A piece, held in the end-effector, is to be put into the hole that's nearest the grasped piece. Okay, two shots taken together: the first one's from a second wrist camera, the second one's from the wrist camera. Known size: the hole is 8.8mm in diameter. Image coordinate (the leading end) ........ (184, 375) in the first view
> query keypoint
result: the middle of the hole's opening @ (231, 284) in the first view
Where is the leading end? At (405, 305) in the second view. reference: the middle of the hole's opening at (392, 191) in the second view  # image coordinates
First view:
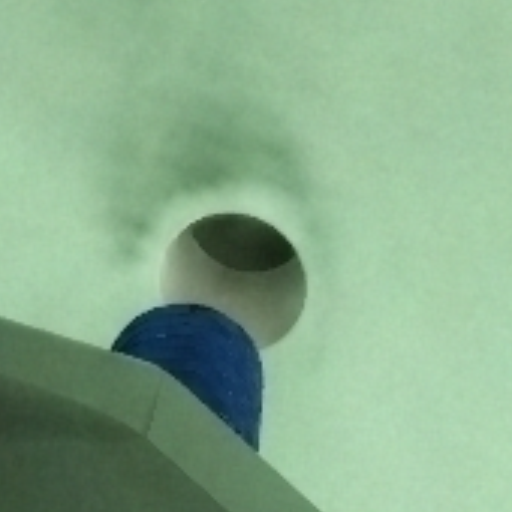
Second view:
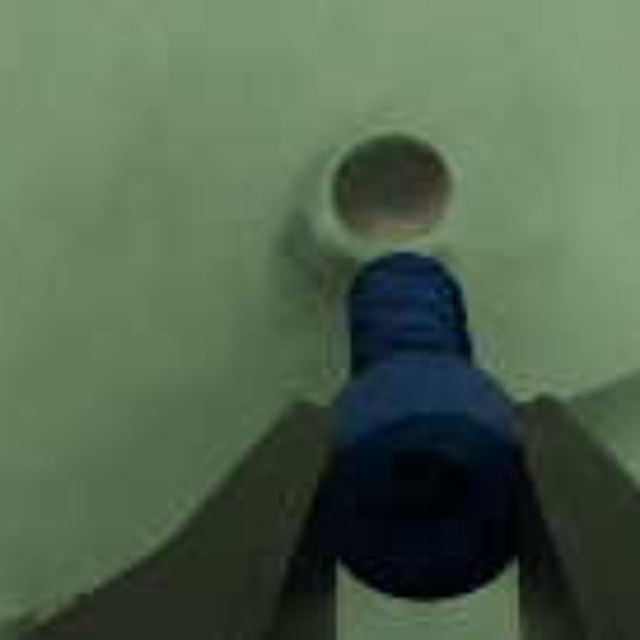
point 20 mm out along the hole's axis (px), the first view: (195, 438)
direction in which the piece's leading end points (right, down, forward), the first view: [0.12, -0.14, 0.98]
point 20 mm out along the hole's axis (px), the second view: (411, 311)
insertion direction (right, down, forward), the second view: [-0.06, -0.35, 0.93]
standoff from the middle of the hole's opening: 16 mm
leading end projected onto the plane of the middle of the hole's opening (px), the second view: (391, 211)
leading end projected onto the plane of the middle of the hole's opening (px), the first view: (215, 264)
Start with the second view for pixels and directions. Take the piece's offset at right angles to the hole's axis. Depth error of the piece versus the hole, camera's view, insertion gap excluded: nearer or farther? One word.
farther
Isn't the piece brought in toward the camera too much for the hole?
No
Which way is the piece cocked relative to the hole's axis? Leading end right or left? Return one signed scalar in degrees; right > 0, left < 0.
1.1
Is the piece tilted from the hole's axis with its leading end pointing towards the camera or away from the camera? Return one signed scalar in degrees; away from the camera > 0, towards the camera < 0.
2.0
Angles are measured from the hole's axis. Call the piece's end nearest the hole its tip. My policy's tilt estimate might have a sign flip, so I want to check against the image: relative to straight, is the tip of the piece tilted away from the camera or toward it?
The tip is tilted away from the camera.
